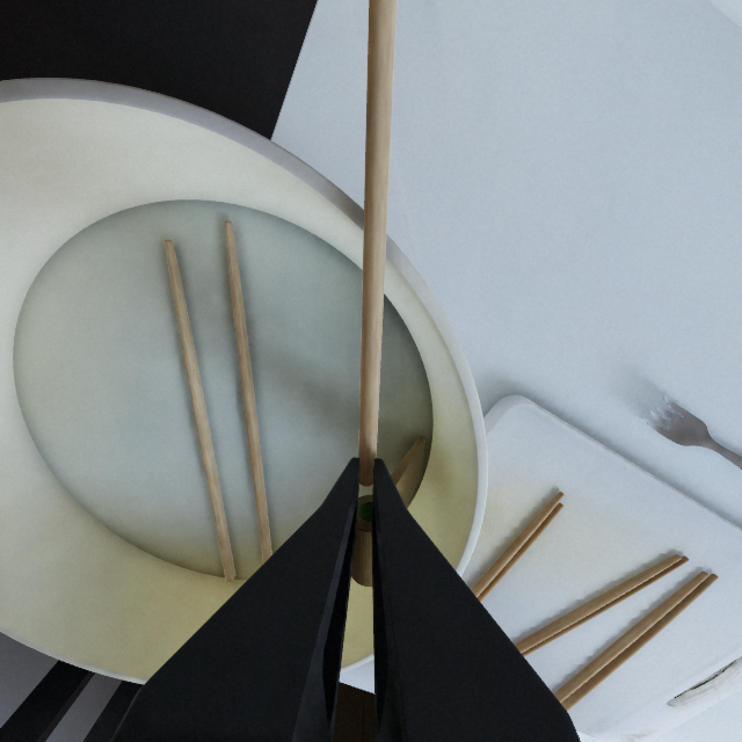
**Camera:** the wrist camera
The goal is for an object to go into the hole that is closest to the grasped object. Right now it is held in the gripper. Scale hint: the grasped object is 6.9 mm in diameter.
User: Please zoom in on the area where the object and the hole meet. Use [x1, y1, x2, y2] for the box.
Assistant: [300, 400, 430, 530]
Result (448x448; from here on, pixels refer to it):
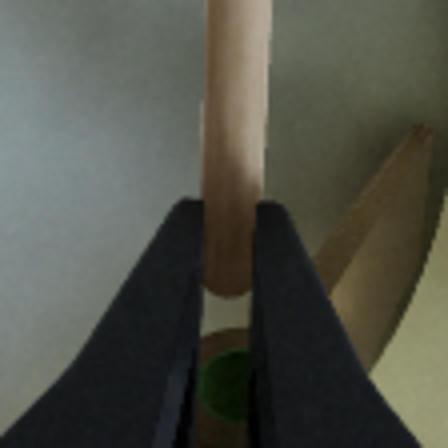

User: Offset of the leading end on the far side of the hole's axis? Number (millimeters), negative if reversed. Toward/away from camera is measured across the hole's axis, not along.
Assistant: -0.1

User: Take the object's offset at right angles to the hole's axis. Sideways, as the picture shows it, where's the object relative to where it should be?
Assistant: Too far left
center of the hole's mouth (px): (244, 384)
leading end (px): (228, 281)
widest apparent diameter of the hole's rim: 87 px
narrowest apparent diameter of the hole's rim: 70 px
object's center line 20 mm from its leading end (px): (233, 129)
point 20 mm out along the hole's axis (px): (249, 245)
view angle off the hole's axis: 44.6°
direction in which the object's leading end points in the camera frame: [-0.03, 0.95, 0.30]

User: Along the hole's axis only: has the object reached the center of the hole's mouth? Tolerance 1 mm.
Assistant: no
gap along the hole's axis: 15.1 mm
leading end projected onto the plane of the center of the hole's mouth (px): (225, 384)
